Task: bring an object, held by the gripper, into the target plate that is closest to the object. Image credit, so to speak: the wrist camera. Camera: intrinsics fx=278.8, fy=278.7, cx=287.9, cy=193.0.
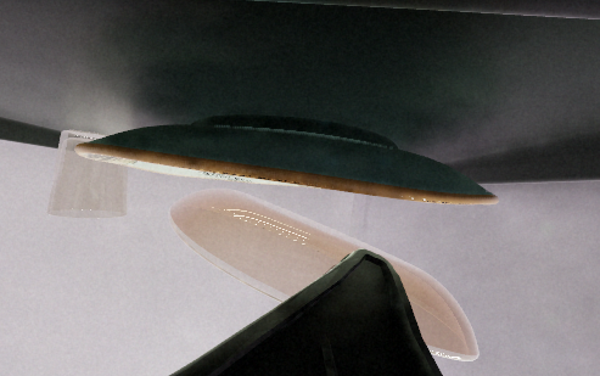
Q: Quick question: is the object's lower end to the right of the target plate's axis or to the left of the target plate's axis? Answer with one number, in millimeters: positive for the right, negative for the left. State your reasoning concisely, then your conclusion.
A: Leading end at (321, 225), target plate at (281, 179)
Gap along the axis ≈ 23.2 mm
Pushed straight in, it lands at (325, 182)
Its miss has a component of 43.4 px to the right
Scale that way ≈ 1.76 px/mm
Offset = 43.4 / 1.76 = 24.7 mm
Final answer: 24.7
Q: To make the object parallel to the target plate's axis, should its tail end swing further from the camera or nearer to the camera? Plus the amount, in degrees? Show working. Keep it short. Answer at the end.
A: If it were straight, the object would be seen about 97° from end-on
It's seen about 92° from end-on
Its tail end leans 97 - 92 = 5° nearer to the camera, so its leading end points further from the camera
Final answer: Further, 5 degrees
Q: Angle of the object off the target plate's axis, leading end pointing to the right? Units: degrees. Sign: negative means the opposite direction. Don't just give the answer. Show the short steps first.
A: Leading end at (321, 225)
20 mm back along its center line: (306, 260)
If it were straight, that would be at (317, 262)
The difference has a component of 11.1 px to the left
At about 1.88 px/mm, that's 11.1 / 1.88 = 5.9 mm
Its tail end leans asin(5.9 / 20) = 17° that way, so its leading end points to the right
Final answer: 17
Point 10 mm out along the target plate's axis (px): (280, 195)
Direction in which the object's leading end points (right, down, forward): [0.39, -0.92, 0.03]
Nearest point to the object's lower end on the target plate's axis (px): (278, 217)
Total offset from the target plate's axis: 31.9 mm
